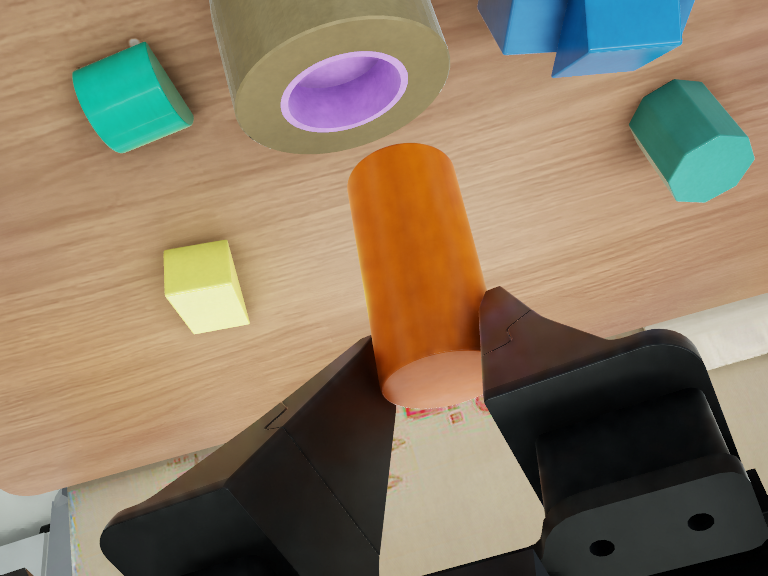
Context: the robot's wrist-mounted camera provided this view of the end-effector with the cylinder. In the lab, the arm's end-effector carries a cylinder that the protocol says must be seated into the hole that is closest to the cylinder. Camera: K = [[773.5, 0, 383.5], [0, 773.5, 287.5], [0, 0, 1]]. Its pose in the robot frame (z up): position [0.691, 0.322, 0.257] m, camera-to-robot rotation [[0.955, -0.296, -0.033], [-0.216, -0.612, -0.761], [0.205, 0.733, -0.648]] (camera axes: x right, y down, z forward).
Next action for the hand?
Tilt the cylinder's rear end 5° right and 14° farther from the camera, pivoting on its leading end. Move the cylinder 7.6 mm left and 6.1 mm farther from the camera. Then push it straight in.
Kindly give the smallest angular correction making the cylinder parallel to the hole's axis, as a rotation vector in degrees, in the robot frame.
[14, 4, 2]
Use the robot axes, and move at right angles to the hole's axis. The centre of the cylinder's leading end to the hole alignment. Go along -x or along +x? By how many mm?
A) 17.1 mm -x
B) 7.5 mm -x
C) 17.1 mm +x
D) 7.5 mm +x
B
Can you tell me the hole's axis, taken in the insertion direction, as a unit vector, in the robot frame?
[0.00, 0.37, -0.93]
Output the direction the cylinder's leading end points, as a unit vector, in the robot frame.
[0.08, 0.13, -0.99]
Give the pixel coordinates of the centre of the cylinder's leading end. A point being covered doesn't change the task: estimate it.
(400, 180)
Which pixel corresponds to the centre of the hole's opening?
(345, 94)
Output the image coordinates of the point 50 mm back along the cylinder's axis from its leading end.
(436, 342)
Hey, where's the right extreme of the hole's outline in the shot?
(400, 76)
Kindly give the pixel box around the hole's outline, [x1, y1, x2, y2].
[288, 56, 400, 128]
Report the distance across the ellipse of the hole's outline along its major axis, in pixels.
116 px
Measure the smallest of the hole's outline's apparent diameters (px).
65 px
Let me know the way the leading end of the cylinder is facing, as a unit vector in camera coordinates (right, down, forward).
[-0.15, -0.83, 0.54]
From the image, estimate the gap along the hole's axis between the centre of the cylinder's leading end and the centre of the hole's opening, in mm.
34.3 mm
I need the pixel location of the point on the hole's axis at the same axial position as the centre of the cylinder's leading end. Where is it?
(376, 198)
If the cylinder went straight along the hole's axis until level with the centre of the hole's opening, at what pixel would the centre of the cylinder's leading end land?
(366, 74)
